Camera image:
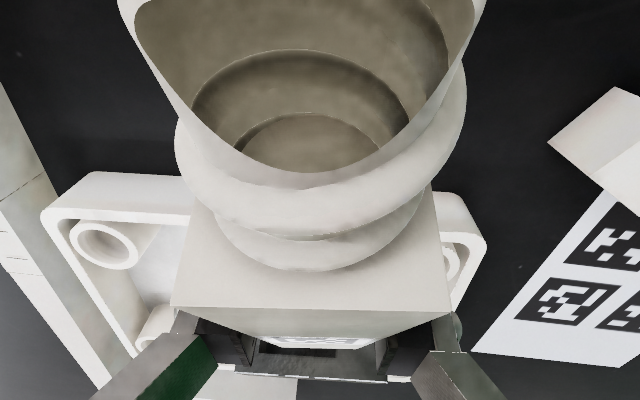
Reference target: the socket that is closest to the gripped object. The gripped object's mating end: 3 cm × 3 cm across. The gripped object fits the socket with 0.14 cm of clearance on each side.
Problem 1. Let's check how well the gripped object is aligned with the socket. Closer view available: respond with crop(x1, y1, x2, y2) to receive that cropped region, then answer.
crop(200, 40, 560, 400)
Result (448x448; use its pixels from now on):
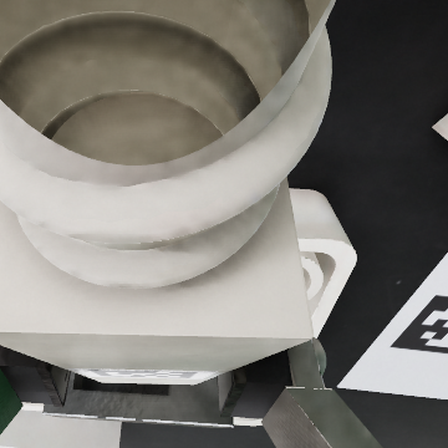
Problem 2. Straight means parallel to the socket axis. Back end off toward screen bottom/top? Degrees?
Toward screen bottom, 4°
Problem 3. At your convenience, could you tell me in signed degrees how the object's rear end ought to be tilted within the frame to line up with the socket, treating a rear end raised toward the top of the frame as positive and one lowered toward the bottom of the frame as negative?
+4°
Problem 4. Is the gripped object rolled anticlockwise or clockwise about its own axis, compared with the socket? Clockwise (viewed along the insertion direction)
anticlockwise
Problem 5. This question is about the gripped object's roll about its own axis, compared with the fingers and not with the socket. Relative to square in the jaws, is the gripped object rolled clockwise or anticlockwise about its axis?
anticlockwise
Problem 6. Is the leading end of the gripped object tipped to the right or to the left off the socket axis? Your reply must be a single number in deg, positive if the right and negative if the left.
1
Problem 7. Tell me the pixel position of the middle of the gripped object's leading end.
(149, 333)
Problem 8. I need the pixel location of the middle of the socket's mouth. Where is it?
(125, 341)
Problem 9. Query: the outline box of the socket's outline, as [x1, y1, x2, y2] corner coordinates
[72, 293, 173, 395]
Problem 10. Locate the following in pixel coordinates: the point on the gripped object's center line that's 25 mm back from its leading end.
(148, 319)
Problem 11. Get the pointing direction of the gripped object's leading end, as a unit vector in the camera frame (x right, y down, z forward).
[0.01, 0.47, 0.88]
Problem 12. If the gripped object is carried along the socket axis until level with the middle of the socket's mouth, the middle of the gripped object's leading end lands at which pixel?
(149, 340)
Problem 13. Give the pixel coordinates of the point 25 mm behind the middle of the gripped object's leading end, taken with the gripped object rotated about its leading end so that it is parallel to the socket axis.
(149, 313)
